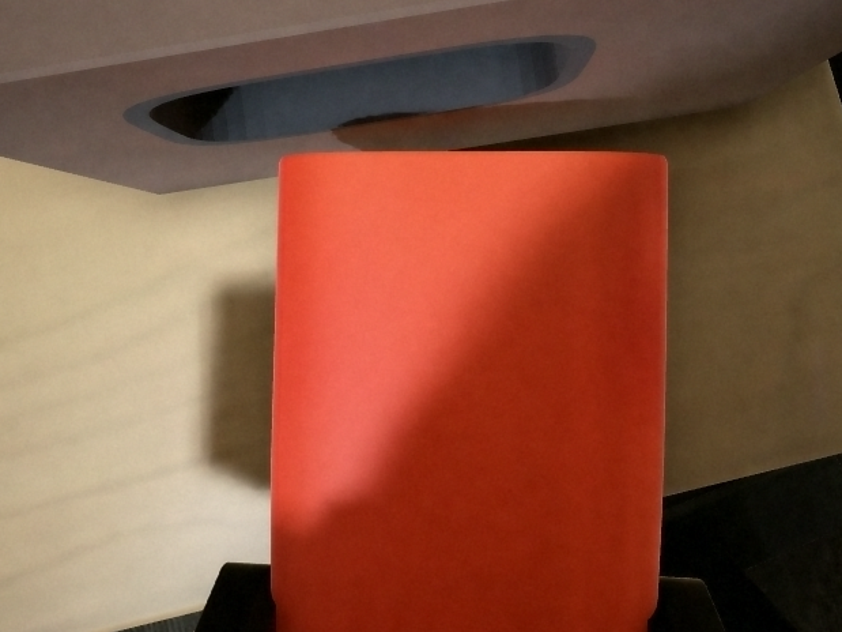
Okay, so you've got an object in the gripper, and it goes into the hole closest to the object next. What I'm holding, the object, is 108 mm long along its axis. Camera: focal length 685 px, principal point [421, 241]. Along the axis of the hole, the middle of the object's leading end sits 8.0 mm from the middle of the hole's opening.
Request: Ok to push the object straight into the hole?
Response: Not yet. Swing the object's back end 9° right, pivoting on its leading end. Move the object 10.3 mm left and 2.8 mm towards the camera. Then slide it straight in.
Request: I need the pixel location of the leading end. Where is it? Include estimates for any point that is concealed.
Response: [468, 162]
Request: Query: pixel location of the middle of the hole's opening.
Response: [364, 98]
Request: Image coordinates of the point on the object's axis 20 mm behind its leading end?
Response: [466, 343]
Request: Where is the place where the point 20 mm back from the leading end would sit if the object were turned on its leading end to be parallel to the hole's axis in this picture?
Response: [495, 342]
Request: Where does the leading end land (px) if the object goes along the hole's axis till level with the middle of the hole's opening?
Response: [458, 91]
